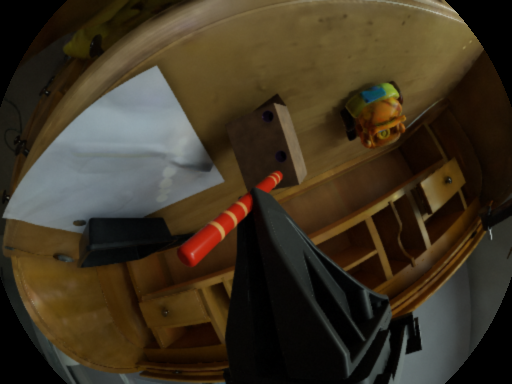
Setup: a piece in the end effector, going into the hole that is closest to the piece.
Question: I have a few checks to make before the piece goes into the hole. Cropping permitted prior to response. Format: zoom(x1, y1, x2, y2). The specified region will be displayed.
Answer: zoom(230, 120, 330, 220)
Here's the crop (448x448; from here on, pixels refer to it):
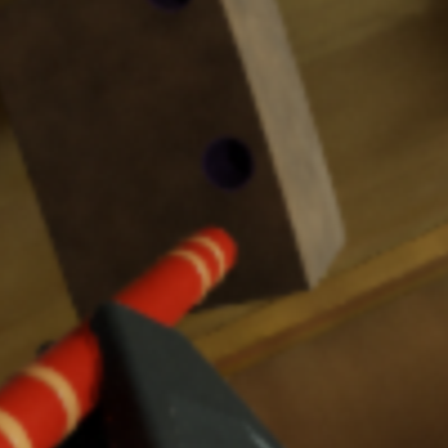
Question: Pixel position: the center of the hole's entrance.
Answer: (227, 163)
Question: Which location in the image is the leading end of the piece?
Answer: (214, 248)
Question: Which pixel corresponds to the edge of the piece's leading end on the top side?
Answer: (215, 224)
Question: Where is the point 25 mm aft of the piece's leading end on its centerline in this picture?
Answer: (148, 307)
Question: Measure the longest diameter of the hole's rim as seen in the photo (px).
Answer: 51
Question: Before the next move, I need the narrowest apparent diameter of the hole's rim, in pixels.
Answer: 47
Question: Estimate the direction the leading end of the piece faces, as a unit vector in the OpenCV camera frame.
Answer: [0.41, -0.35, 0.84]
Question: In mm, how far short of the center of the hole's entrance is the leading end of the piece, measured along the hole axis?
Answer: 19.9 mm
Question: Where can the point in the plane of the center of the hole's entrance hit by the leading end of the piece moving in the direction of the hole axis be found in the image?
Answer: (252, 216)
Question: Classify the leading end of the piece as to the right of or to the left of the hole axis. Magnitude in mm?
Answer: 4.7 mm right
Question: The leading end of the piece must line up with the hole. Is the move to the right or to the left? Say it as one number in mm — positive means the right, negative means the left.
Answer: -4.7
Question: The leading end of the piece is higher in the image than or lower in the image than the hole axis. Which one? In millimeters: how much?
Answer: 8.5 mm lower
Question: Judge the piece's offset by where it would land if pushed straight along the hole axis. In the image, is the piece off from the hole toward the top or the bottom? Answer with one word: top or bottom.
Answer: bottom
